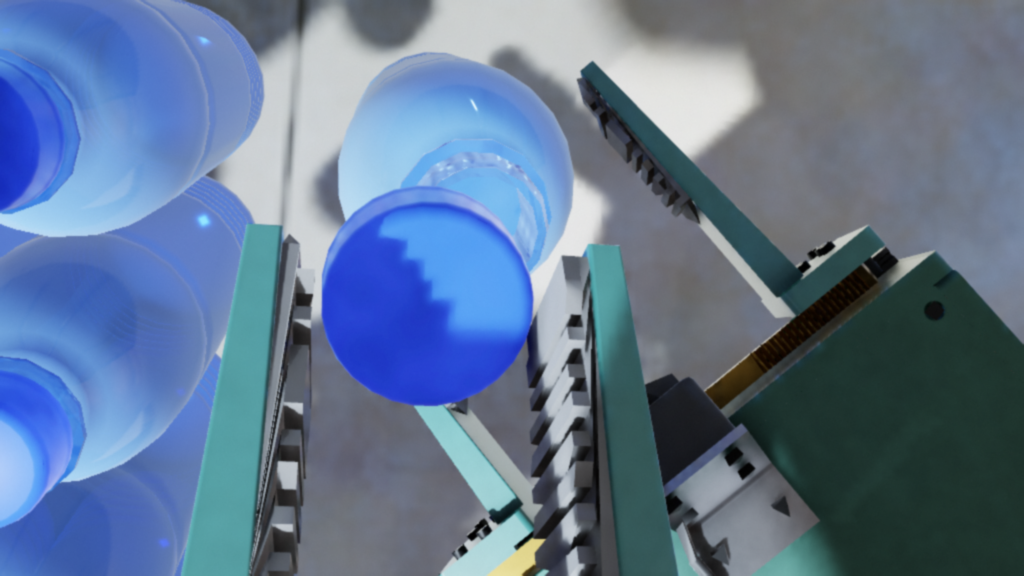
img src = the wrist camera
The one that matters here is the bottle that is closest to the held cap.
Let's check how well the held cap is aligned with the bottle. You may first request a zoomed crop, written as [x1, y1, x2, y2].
[160, 80, 610, 530]
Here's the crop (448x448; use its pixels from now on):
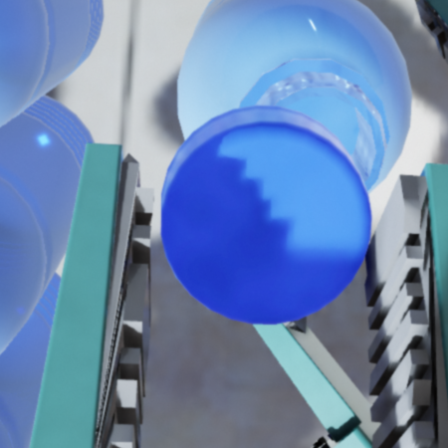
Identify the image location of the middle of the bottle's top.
[319, 151]
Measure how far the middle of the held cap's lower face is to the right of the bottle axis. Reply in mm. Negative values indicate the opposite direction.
-11.8
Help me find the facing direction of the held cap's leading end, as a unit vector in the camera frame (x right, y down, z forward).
[-0.15, -0.24, 0.96]
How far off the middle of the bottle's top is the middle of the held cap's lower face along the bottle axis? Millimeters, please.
Can't tell exactly from nearly end-on: probably 25 to 43 mm. A side view would settle it.
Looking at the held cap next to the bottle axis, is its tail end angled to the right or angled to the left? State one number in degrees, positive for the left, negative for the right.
-1
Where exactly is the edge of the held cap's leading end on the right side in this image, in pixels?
[361, 200]
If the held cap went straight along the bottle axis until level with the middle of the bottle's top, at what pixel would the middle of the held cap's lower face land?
[255, 153]
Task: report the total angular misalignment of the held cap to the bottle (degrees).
1
